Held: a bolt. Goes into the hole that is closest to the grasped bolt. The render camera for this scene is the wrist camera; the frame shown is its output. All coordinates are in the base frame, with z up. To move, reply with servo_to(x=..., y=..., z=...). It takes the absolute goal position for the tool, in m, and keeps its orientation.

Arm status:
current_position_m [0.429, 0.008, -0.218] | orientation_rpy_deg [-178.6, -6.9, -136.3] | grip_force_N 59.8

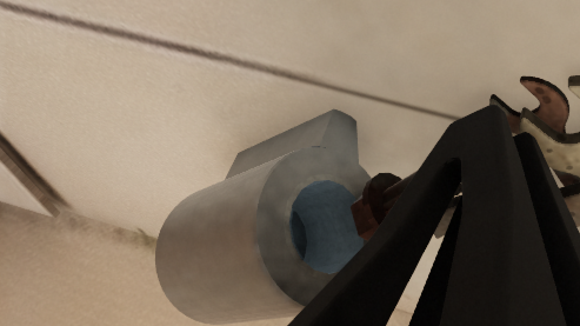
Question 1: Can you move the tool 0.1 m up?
servo_to(x=0.429, y=0.008, z=-0.118)
